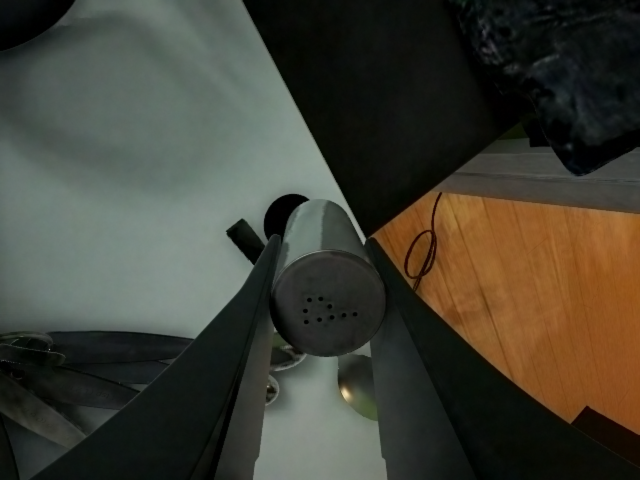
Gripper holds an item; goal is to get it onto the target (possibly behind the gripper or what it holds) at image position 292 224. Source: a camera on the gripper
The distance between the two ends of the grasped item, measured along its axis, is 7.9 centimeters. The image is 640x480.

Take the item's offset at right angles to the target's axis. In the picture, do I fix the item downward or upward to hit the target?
Fix it downward in the picture.

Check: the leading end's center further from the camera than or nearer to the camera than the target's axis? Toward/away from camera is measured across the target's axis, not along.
Further

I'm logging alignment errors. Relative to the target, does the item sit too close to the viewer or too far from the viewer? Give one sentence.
It sits too far from the viewer.

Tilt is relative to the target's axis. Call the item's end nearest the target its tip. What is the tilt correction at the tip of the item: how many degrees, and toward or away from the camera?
21.7° toward the camera

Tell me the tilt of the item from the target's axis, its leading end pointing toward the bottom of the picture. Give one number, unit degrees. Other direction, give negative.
-13.3
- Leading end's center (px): (319, 232)
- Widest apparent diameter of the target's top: 60 px
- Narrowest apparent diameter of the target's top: 55 px
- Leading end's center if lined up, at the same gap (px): (315, 233)
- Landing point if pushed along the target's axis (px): (296, 223)
